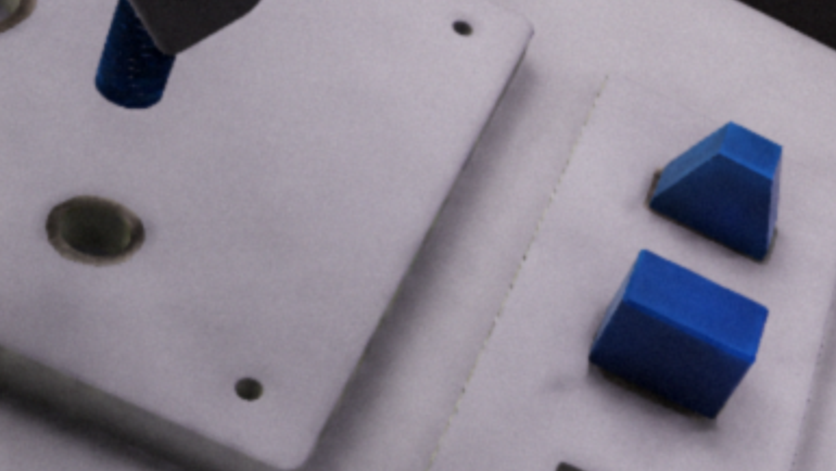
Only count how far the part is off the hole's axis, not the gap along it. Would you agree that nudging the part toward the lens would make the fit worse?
Yes

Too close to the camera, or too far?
Too close.

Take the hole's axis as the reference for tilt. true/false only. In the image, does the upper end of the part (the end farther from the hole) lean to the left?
false

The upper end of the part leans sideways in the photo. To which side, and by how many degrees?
Right, 5°

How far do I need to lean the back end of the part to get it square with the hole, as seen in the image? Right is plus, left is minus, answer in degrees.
-5°

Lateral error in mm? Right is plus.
0.6 mm

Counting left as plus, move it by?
0.6 mm

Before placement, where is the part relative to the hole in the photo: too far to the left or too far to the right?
It's too far to the right.
